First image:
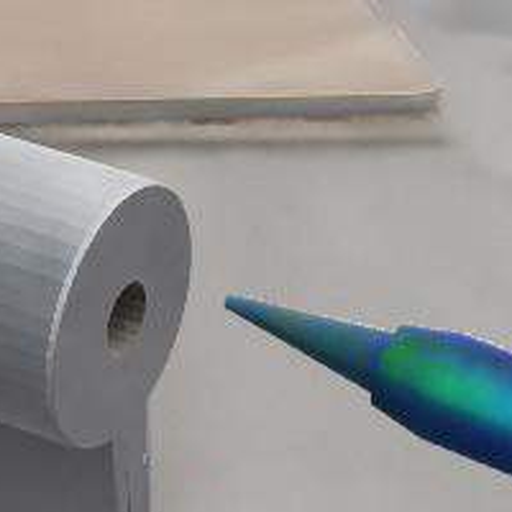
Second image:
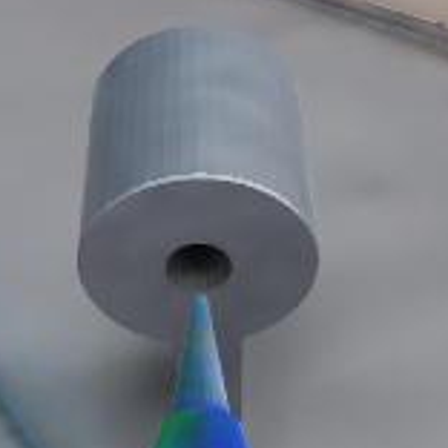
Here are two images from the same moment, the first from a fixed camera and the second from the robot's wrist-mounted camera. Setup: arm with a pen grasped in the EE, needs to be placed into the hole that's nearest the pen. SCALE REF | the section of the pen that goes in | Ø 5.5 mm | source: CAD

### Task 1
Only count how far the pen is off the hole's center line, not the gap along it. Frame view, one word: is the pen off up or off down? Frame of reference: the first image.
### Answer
up
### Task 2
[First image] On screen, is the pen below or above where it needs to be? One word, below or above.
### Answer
above
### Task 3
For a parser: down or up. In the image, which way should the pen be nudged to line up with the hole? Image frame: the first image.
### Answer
down
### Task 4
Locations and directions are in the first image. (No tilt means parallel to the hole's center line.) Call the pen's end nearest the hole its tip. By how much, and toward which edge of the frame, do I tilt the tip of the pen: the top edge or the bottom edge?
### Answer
3° toward the bottom edge
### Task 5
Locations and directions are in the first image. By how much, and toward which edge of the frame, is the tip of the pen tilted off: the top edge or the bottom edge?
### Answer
3° toward the top edge
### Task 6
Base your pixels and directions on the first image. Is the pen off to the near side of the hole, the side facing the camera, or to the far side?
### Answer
near
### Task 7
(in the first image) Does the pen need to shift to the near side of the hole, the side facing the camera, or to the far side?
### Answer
far
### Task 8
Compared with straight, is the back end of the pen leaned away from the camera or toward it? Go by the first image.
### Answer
Away from the camera
